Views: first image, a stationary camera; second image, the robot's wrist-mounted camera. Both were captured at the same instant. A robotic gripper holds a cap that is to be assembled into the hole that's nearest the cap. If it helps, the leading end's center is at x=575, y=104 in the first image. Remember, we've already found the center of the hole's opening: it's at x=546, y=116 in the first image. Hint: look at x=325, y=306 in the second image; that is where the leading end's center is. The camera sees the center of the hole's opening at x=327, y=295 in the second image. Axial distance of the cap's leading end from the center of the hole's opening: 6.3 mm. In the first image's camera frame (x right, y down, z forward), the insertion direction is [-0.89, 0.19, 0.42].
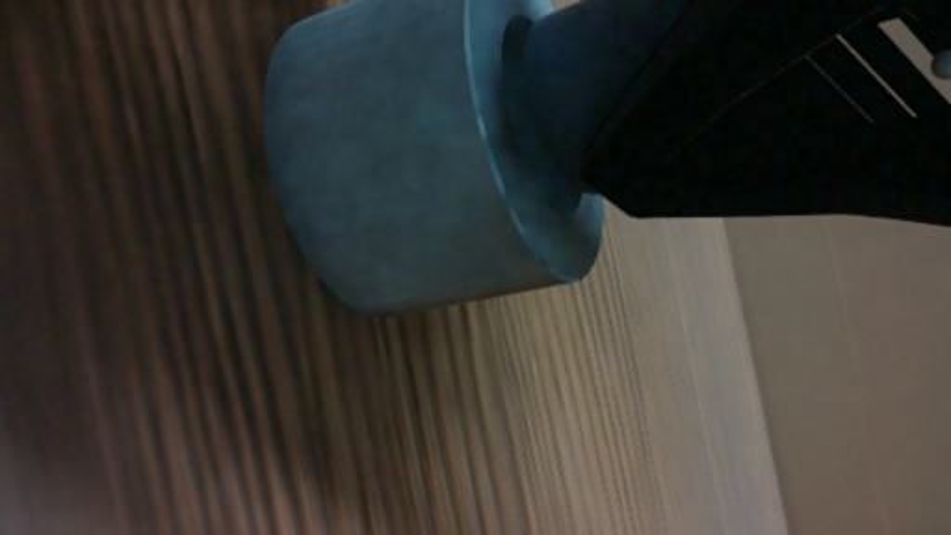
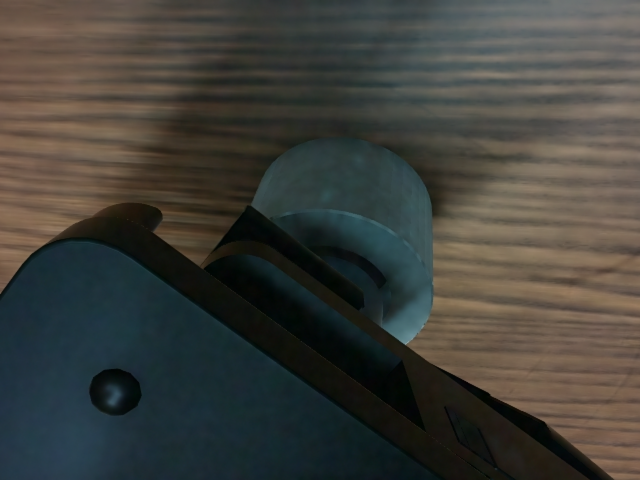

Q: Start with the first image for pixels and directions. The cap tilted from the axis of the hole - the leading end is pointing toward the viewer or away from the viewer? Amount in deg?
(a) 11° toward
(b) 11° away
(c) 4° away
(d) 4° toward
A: b
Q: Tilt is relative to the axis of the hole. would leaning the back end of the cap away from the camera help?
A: yes
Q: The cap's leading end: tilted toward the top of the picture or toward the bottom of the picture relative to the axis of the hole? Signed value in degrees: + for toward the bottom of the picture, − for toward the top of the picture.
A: 3
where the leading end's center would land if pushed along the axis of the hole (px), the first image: x=542, y=114
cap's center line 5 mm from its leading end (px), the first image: x=600, y=96
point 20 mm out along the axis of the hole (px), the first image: x=654, y=86
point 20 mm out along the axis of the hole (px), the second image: x=317, y=348
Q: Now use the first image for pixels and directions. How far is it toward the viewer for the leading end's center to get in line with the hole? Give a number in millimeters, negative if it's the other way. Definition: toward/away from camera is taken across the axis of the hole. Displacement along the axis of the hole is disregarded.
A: -2
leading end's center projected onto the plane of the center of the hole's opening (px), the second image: x=328, y=290
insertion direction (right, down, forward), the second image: [0.14, -0.62, 0.77]
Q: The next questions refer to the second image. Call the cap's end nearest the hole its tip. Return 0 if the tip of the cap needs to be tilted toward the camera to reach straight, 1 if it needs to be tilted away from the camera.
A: 0
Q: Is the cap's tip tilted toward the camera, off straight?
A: No.
